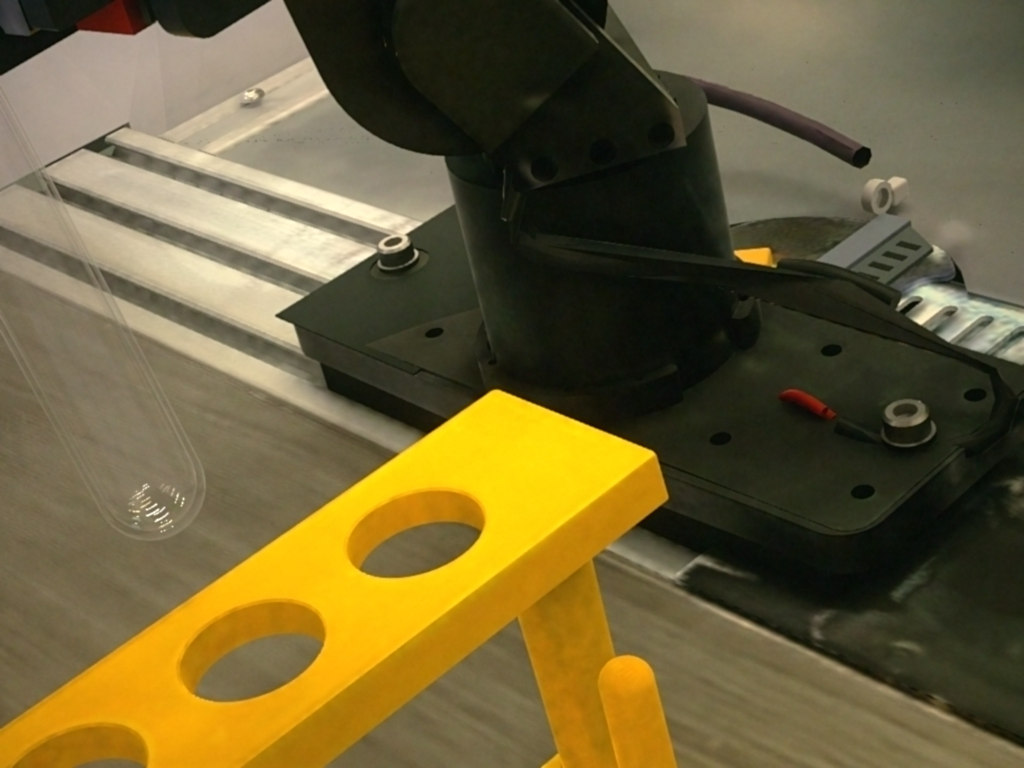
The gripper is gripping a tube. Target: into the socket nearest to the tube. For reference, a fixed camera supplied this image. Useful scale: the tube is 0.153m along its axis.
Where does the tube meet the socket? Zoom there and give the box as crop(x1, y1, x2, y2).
crop(0, 158, 610, 768)
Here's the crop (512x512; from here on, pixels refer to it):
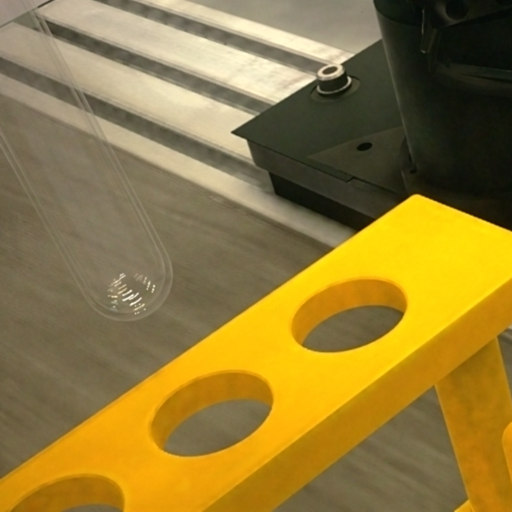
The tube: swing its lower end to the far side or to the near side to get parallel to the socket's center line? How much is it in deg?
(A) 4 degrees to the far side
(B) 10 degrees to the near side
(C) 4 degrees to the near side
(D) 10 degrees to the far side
D
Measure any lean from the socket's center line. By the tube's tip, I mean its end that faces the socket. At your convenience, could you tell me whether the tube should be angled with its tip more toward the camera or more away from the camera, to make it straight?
Away
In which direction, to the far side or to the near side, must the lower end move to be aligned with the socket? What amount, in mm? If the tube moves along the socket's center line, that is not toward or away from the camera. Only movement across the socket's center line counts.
1 mm to the far side
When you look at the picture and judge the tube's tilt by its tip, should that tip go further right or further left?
The tip should go further left.
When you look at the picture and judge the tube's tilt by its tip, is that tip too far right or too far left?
The tip is too far right.
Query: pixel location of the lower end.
(146, 312)
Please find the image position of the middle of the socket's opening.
(211, 411)
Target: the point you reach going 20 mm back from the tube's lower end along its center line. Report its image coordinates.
(91, 210)
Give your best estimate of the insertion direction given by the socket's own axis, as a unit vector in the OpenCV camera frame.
[0.22, 0.83, 0.51]
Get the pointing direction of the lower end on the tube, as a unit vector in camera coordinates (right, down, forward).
[0.37, 0.84, 0.39]
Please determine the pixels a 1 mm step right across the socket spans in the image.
5.9
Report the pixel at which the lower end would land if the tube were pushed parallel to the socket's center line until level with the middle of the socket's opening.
(190, 424)
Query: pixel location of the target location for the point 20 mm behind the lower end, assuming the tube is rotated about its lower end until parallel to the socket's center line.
(107, 212)
